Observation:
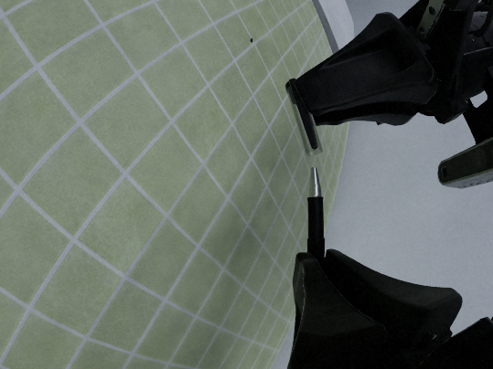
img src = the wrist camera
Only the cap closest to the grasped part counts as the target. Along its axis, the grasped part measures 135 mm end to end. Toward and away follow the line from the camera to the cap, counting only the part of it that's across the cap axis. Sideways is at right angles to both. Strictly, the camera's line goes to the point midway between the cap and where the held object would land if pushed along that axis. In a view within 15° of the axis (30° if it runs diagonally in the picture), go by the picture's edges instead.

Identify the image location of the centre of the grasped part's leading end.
(313, 167)
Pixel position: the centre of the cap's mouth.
(314, 153)
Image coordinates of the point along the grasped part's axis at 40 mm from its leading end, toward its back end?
(315, 244)
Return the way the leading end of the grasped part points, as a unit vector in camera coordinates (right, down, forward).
[-0.02, -0.99, 0.10]
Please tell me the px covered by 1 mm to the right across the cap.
1.9
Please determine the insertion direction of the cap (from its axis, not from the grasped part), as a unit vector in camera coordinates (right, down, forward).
[-0.17, -0.96, 0.22]
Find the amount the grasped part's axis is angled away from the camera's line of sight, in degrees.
82 degrees
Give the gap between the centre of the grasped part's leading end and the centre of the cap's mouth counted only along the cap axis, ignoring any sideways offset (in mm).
6.9 mm
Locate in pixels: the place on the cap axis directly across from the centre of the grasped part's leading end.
(318, 165)
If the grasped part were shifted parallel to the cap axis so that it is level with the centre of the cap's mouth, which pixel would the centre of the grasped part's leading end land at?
(310, 155)
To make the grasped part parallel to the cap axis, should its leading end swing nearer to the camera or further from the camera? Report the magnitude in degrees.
further, 3 degrees
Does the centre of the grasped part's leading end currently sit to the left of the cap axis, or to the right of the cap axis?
left
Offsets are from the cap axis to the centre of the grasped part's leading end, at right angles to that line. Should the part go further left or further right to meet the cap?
right
